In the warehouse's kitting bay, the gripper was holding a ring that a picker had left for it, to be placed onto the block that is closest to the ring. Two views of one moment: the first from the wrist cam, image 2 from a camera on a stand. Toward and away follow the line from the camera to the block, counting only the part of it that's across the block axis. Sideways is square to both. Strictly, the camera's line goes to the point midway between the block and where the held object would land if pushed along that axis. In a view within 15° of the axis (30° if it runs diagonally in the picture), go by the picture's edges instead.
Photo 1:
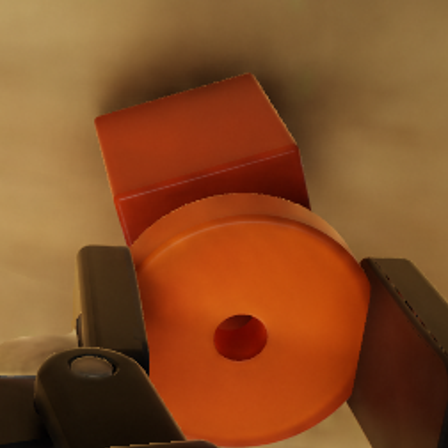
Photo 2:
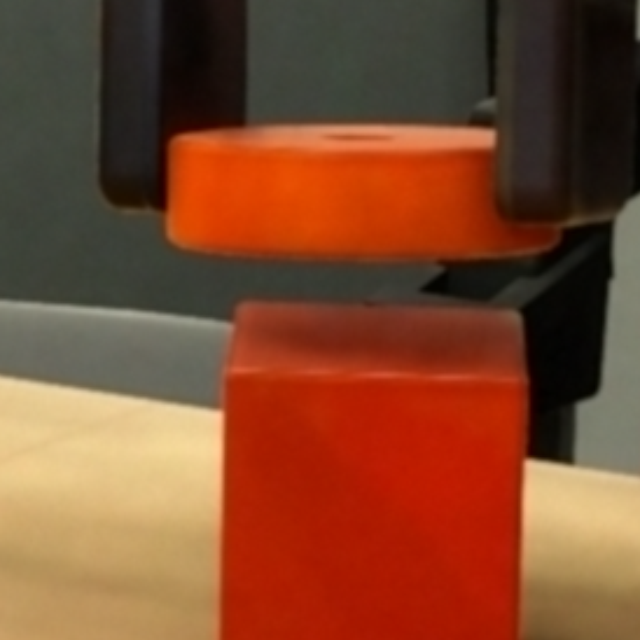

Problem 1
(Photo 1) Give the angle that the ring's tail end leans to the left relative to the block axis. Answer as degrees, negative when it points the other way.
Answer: 1
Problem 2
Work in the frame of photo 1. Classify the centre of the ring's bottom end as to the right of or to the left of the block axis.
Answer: Left
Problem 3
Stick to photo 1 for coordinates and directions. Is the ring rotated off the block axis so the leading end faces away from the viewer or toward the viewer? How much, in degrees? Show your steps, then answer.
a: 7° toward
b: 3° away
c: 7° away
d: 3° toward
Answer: If it were straight, the ring would be seen about 34° from end-on
It's seen about 27° from end-on
Its tail end leans 34 - 27 = 7° toward the viewer, so its leading end points away from the viewer
Answer: c
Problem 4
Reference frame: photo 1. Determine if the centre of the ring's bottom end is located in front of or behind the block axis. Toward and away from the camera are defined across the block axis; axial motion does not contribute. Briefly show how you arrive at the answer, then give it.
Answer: Photo 1: leading end at [232, 308], block at [227, 264]
Photo 2: leading end at [364, 243], block at [377, 336]
Let g be the gap along the axis, d the offset away from photo 1's camera, and s the offset to the right in photo 1
s ≈ -1.8 mm
In photo 1 it looks 6.3 mm out along the axis: 0.53 g + 0.85 d + 0.01 s = 6.3
In photo 2 it looks 8.7 mm out along the axis: 0.98 g - 0.21 d + 0.02 s = 8.7
Solving: g = 9.3 mm, d = 1.7 mm
Answer: Behind
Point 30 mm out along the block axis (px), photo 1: [274, 375]
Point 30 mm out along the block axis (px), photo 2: [388, 24]
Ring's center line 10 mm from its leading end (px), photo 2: [364, 137]
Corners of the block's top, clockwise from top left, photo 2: [235, 296], [523, 306], [530, 380], [222, 369]
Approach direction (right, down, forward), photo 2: [-0.03, 0.98, 0.19]
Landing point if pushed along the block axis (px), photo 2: [360, 340]
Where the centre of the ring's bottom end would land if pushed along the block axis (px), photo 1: [220, 276]
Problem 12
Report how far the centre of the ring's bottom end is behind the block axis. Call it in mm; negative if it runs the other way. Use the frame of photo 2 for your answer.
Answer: -1.8
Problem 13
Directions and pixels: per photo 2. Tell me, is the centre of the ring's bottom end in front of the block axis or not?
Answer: Yes
